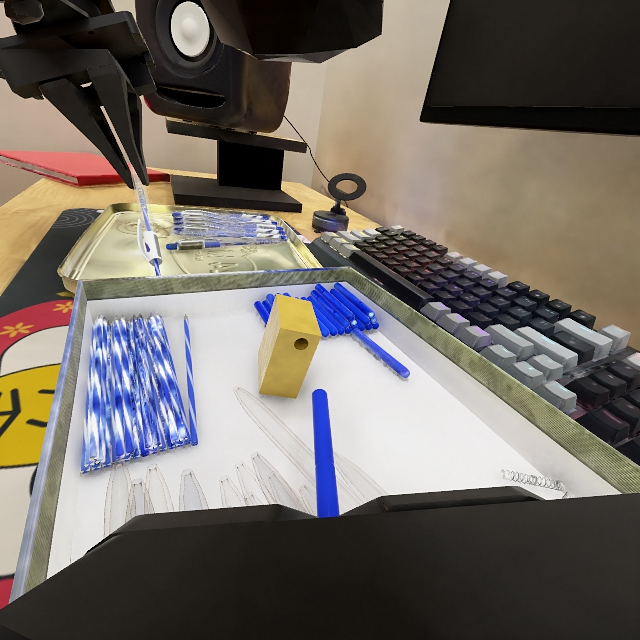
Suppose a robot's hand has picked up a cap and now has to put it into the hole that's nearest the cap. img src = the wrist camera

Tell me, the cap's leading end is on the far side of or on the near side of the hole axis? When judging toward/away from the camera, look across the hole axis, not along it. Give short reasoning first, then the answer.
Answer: Leading end at (319, 394), hole at (301, 344)
Gap along the axis ≈ 34.6 mm
Pushed straight in, it lands at (307, 346)
Its miss has a component of 3.7 px to the far side
Scale that way ≈ 1.6 px/mm
Offset = 3.7 / 1.6 = 2.3 mm
Answer: Far side

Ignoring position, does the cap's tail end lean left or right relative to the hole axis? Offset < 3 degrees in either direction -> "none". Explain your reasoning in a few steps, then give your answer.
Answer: Leading end at (319, 394)
30 mm back along its center line: (324, 456)
If it were straight, that would be at (334, 455)
The difference has a component of 10.1 px left
At about 2.94 px/mm, that's 10.1 / 2.94 = 3.4 mm
Its tail end leans asin(3.4 / 30) = 7° that way, so its leading end points right
Answer: Left

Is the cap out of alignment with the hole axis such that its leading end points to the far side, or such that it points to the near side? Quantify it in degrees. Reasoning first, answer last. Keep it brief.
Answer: Leading end at (319, 394)
30 mm back along its center line: (324, 456)
If it were straight, that would be at (334, 455)
The difference has a component of 1.1 px to the near side
At about 1.84 px/mm, that's 1.1 / 1.84 = 0.6 mm
Its tail end leans asin(0.6 / 30) = 1° that way, so its leading end points to the far side
Answer: 1 degree to the far side

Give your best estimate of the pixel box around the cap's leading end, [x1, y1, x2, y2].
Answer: [311, 388, 327, 399]

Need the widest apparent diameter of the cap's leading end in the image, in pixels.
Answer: 16

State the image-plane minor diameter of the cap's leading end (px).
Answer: 12

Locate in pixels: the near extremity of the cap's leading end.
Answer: (318, 388)

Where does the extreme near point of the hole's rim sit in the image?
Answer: (299, 338)

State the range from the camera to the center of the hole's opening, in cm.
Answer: 16.6 cm

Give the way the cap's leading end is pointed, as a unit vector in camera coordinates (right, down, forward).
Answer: [-0.05, -0.51, 0.86]

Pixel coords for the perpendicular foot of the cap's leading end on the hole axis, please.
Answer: (311, 391)

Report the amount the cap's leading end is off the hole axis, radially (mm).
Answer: 3.8
